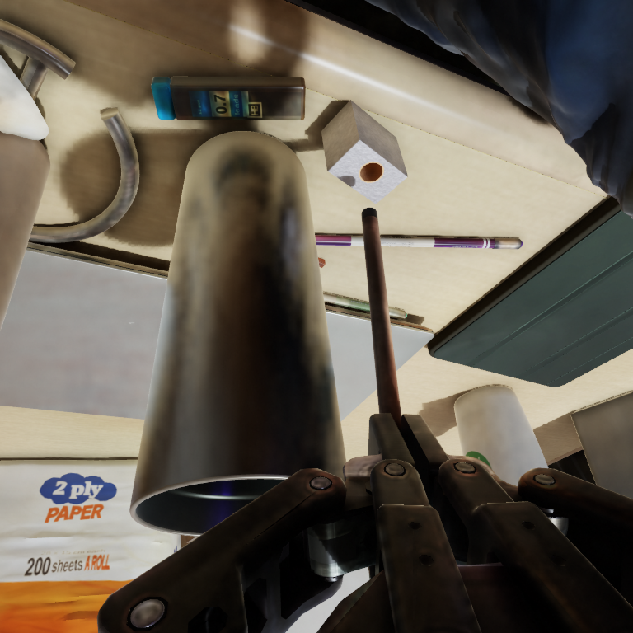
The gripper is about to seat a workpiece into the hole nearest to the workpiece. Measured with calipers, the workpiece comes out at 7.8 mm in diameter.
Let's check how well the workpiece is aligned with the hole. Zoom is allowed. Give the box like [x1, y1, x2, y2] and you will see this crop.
[290, 120, 440, 270]
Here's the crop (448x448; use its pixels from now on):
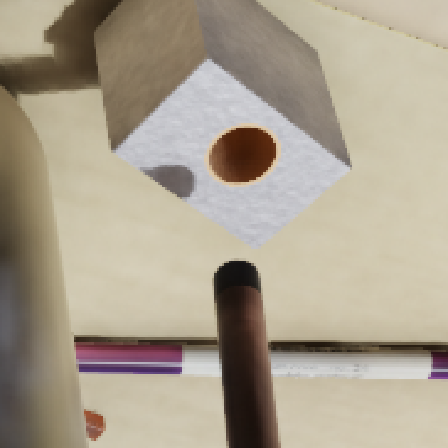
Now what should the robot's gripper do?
Swing the workpiece's rear end 4° right, pivoting on its leading end. Shift the workpiece 5.4 mm right and 3.5 mm closer to the camera. Then push it straight in.
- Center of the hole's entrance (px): (242, 155)
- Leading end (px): (235, 274)
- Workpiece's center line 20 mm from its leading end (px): (245, 362)
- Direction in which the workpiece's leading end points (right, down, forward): [-0.01, -0.81, 0.58]
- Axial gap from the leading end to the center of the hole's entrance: 24.6 mm
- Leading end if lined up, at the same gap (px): (264, 250)
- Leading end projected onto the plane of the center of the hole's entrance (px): (215, 179)
